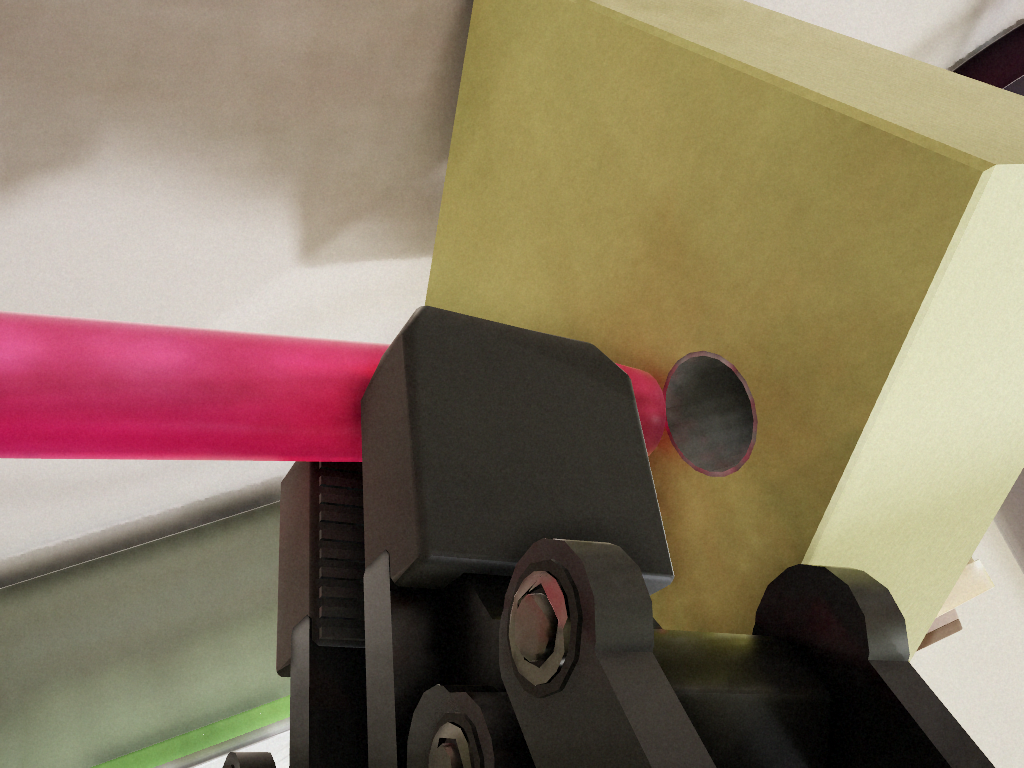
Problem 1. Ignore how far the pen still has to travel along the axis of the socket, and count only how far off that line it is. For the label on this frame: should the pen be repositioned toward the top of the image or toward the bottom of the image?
Bottom
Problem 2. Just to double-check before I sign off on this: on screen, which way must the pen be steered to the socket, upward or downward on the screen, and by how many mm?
Downward, 1.1 mm
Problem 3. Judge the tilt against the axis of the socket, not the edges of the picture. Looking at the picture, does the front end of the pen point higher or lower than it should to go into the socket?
lower
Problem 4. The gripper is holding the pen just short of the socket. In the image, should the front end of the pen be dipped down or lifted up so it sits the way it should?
up
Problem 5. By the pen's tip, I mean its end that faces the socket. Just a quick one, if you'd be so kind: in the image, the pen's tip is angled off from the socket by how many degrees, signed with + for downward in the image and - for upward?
+12°
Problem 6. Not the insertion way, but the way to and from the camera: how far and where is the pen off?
6.3 mm too far from the camera
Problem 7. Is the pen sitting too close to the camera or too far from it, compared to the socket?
Too far
